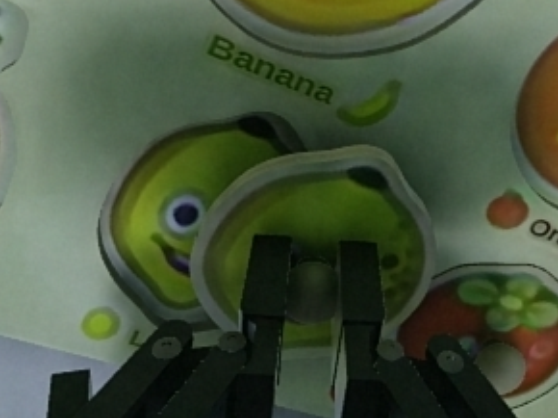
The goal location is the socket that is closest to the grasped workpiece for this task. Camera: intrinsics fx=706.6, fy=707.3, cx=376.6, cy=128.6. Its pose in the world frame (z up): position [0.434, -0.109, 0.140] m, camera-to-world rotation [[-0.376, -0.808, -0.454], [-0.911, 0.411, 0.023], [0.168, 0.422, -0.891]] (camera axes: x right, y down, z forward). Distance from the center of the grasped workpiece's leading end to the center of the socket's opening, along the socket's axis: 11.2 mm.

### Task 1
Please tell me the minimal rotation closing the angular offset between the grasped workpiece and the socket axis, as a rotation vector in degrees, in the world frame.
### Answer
[8, 2, 0]
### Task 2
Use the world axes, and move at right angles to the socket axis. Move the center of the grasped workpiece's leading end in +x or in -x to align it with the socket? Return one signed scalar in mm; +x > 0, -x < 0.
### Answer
8.0
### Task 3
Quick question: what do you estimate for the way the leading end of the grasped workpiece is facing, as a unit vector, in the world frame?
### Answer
[0.04, -0.14, -0.99]
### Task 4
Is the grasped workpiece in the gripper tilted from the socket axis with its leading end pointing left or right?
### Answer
right
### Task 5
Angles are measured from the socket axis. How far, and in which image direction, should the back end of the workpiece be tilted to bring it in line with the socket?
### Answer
6° to the right
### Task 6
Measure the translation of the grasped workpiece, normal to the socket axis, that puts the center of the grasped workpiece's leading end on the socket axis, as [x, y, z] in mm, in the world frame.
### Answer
[8.0, 17.2, 0.0]
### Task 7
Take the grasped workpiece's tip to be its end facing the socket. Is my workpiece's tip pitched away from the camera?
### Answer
No.
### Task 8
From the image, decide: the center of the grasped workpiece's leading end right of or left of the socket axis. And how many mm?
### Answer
18.9 mm right
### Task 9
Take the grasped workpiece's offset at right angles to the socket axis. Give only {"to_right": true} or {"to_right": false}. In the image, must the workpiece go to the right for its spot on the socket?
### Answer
{"to_right": false}
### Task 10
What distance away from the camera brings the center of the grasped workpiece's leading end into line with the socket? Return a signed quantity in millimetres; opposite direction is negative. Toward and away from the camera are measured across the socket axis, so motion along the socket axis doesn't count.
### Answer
-0.4
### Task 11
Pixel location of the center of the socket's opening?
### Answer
(222, 231)
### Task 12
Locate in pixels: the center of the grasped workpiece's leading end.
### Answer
(314, 256)
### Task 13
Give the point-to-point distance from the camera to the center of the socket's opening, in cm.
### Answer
15.8 cm
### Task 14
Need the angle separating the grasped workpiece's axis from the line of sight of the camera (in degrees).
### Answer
41
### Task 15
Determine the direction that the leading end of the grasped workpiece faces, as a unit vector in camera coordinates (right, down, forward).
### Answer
[-0.05, -0.51, 0.86]
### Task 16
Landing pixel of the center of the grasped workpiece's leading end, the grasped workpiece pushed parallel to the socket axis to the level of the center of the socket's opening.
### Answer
(310, 226)
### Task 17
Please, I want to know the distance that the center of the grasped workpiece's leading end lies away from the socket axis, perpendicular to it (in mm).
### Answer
19.0
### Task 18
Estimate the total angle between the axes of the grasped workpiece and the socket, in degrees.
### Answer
8
